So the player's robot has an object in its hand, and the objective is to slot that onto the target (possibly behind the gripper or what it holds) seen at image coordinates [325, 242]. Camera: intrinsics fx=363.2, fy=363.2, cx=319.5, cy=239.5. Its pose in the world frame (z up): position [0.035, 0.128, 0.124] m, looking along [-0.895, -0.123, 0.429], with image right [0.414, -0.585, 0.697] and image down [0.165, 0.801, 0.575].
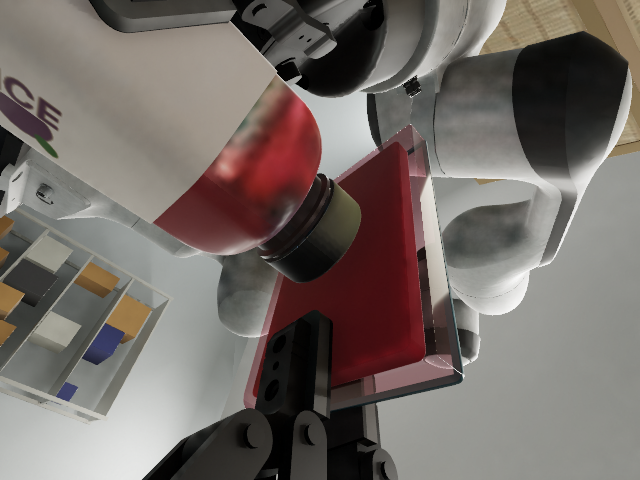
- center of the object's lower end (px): (335, 249)
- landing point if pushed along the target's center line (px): (324, 240)

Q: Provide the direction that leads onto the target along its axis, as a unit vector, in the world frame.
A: [0.00, 0.00, -1.00]

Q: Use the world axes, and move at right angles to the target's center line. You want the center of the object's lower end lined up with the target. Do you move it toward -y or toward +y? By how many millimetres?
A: 0.5 mm +y

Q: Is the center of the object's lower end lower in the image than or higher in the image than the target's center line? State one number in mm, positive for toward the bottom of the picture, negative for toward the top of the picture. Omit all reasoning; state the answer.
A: -0.3

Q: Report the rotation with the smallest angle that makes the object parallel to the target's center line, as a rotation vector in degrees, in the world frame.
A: [0, 0, 0]

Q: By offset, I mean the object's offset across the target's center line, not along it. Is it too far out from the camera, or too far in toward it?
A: Too far out from the camera, 1.7 mm.

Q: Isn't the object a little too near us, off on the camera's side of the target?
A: No
